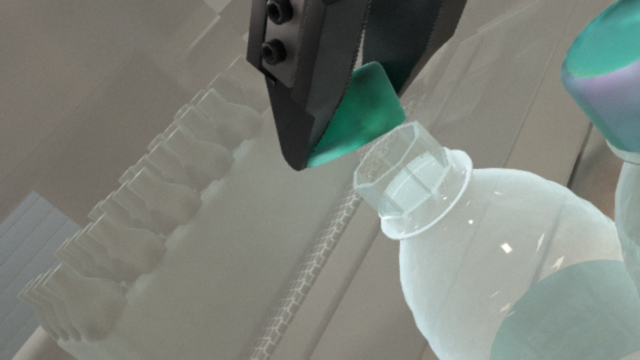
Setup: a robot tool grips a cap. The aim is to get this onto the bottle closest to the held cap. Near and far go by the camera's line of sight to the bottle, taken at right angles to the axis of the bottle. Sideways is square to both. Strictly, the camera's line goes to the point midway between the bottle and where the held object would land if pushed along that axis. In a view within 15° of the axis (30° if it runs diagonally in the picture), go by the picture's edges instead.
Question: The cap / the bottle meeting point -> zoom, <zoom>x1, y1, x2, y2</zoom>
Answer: <zoom>210, 40, 420, 250</zoom>
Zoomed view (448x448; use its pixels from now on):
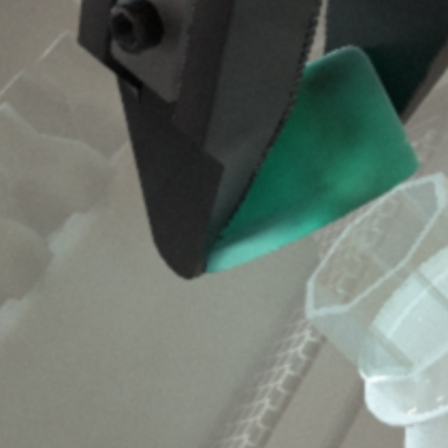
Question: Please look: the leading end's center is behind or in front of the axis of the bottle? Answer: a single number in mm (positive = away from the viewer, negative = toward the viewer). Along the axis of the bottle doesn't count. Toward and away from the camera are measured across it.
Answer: 1.3
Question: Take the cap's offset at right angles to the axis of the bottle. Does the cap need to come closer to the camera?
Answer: Yes.
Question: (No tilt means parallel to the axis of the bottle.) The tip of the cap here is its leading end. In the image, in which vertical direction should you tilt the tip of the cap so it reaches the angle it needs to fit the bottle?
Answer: Up
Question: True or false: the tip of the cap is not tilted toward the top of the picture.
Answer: True
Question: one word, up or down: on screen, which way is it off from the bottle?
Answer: down
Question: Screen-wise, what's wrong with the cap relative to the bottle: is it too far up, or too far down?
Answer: It's too far down on the screen.
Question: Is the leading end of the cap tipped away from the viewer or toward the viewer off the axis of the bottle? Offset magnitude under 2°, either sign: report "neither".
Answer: Toward
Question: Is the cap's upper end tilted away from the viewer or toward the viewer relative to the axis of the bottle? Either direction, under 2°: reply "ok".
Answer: Away
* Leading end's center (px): (311, 220)
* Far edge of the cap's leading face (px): (298, 215)
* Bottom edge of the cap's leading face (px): (204, 273)
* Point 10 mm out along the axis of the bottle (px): (320, 191)
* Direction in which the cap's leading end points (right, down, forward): [0.45, 0.89, 0.12]
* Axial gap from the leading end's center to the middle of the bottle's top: 7.8 mm
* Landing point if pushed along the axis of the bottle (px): (352, 260)
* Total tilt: 22°
